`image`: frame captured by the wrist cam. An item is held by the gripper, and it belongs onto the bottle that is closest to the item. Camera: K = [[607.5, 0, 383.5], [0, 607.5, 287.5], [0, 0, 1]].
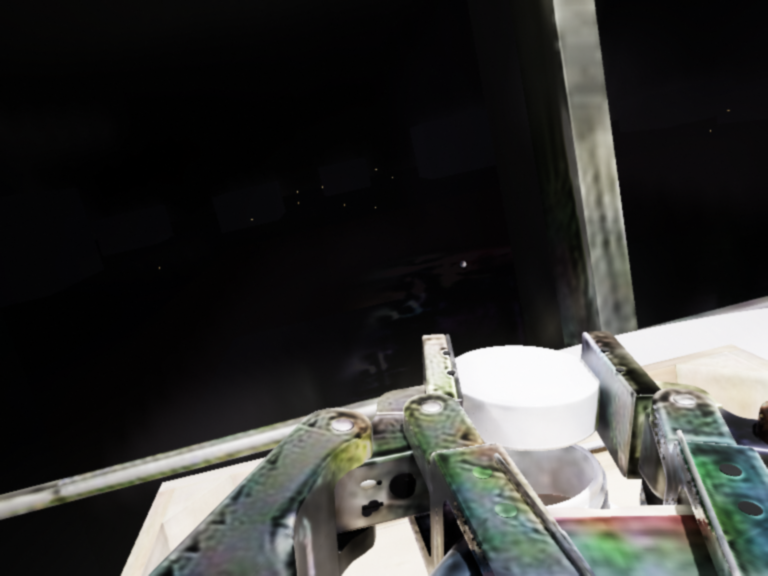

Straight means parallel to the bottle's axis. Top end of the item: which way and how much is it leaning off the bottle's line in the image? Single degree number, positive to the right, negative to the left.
9°

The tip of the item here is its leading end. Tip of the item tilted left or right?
Left

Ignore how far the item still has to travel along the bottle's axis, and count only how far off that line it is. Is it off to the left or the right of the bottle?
left

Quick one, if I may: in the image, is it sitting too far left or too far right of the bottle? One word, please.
left

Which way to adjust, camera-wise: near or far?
Near.

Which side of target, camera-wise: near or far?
Far.
